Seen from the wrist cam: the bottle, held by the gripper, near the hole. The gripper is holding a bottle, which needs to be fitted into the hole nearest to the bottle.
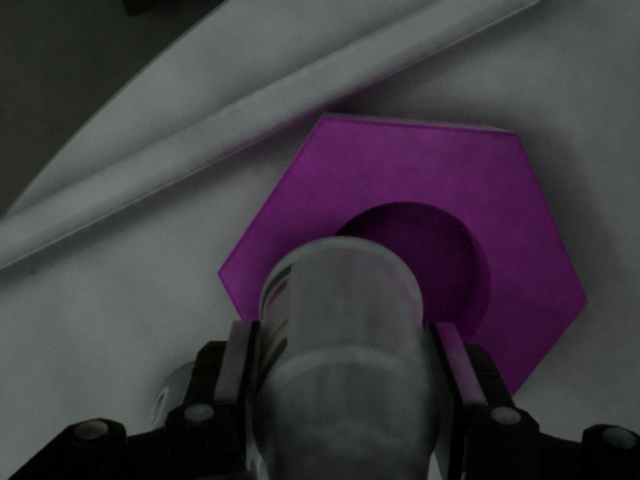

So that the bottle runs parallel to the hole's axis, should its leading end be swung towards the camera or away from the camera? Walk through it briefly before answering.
Leading end at x=340, y=309
50 mm back along its center line: x=346, y=425
If it were straight, that would be at x=344, y=383
The difference has a component of 43.4 px away from the camera
At about 4.54 px/mm, that's 43.4 / 4.54 = 9.6 mm
Its back end leans asin(9.6 / 50) = 11° that way, so its leading end points towards the camera
=> away
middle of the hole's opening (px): x=403, y=288
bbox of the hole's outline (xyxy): [315, 201, 490, 370]
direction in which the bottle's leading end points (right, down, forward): [0.00, -0.39, 0.92]
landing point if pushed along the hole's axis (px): x=340, y=302
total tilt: 11°
